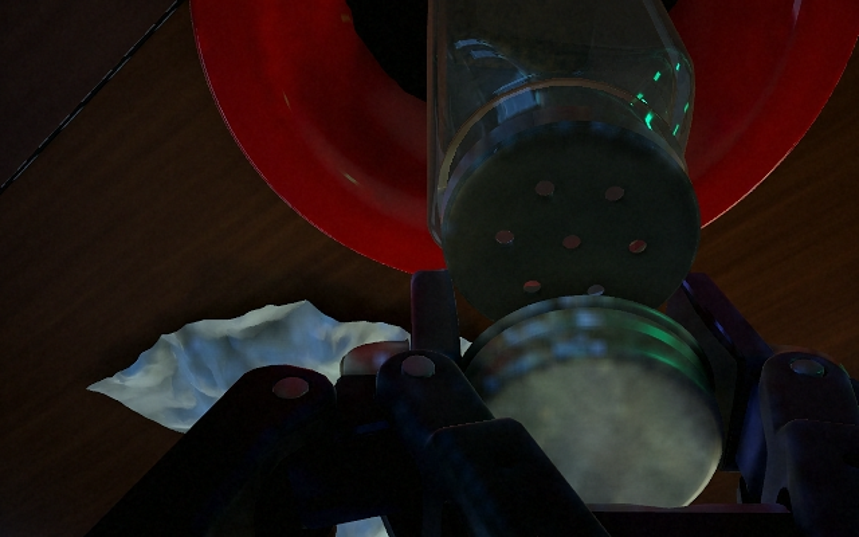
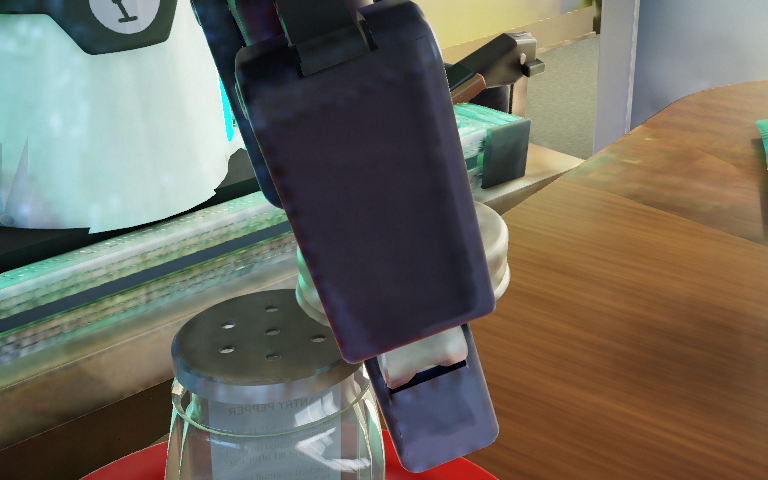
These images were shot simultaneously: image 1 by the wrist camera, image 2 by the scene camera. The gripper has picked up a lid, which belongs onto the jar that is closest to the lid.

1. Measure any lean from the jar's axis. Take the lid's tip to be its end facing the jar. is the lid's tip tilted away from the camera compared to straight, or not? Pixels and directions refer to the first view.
yes
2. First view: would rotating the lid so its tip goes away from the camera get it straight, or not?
no
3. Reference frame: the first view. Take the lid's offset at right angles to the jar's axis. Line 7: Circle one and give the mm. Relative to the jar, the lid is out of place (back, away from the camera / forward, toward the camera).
Back, away from the camera, 29.3 mm
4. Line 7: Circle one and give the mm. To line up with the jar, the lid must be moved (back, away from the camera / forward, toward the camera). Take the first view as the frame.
Forward, toward the camera, 29.3 mm
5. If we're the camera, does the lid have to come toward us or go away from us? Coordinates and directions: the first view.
toward us
